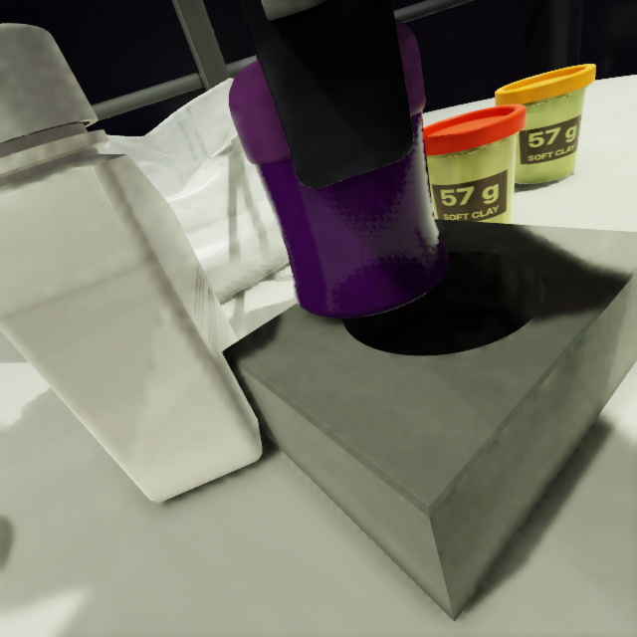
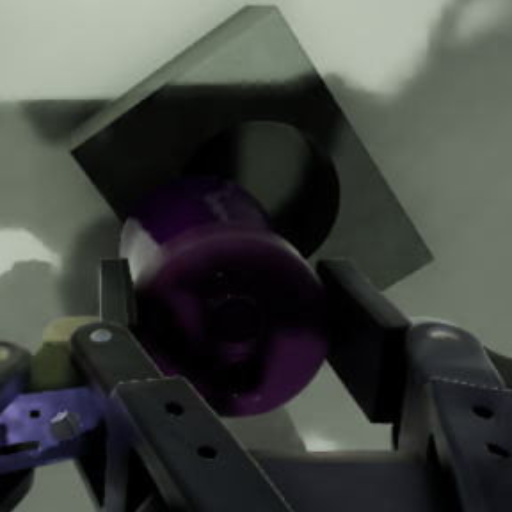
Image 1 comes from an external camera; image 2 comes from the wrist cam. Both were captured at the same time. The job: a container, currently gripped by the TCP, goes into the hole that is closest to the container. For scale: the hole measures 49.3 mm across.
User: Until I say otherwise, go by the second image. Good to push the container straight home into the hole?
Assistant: No. Move the container 17.5 mm to the right and 14.2 mm toward the top of the picture. Then slide it straight in.
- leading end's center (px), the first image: (368, 276)
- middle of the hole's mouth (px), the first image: (433, 294)
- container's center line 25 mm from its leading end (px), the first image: (348, 195)
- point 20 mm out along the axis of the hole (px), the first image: (422, 221)
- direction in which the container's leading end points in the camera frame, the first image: [0.28, 0.82, 0.50]
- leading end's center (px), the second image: (196, 248)
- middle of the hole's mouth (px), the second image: (256, 202)
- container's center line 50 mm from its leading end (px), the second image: (229, 325)
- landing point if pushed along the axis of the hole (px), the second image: (195, 246)
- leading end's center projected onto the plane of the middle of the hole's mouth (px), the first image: (369, 280)
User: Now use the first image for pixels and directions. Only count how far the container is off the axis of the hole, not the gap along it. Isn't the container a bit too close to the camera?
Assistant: No
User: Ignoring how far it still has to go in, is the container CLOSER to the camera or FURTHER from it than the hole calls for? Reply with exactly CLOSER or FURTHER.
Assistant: FURTHER
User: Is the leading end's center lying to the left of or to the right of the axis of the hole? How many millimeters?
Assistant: left, 16.4 mm
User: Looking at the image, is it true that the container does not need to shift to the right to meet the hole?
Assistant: No
